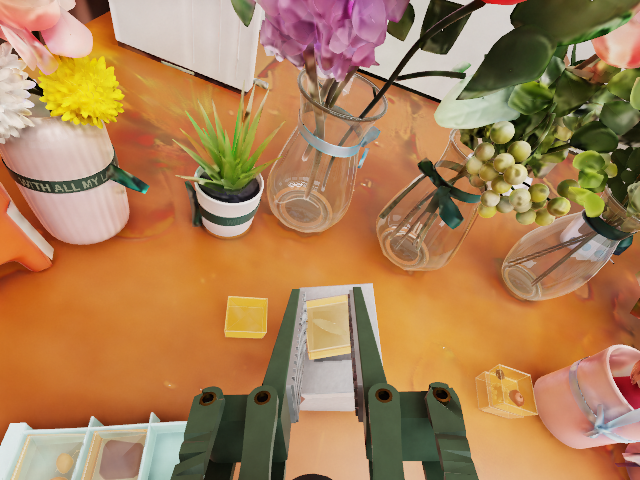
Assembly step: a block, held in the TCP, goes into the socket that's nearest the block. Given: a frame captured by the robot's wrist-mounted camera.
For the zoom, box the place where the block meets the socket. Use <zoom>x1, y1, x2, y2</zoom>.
<zoom>280, 270, 410, 400</zoom>
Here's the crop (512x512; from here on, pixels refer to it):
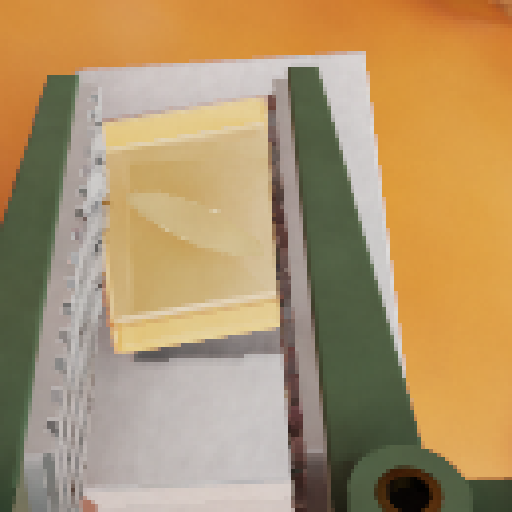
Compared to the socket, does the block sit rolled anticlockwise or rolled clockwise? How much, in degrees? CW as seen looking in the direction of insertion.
6.1° anticlockwise
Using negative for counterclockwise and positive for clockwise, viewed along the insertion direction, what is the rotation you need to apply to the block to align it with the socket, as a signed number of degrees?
+6.1°
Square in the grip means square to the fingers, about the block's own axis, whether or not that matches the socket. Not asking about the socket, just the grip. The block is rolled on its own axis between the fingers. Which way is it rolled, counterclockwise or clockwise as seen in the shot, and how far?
Counterclockwise, 7.7°
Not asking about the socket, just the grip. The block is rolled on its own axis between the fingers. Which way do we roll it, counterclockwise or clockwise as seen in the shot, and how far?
Clockwise, 7.7°
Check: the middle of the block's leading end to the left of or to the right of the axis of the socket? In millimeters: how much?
4 mm left
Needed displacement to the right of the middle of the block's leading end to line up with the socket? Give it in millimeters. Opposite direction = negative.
4
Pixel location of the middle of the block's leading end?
[196, 234]
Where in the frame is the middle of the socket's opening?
[225, 244]
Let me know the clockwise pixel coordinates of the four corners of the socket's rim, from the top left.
[123, 146], [314, 135], [337, 351], [129, 362]
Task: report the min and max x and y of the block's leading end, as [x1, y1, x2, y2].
[89, 122, 310, 355]
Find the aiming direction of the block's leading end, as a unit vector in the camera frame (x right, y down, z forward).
[0.07, 0.50, 0.86]
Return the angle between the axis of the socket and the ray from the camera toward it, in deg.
13.4
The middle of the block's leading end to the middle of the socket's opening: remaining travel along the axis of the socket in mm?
Unclear when looking along the axis: probably 0 to 13 mm. A look from the side would help.
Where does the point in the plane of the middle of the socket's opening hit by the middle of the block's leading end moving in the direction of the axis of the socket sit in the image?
[196, 236]
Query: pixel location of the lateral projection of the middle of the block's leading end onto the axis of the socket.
[225, 242]
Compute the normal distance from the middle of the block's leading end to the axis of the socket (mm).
5
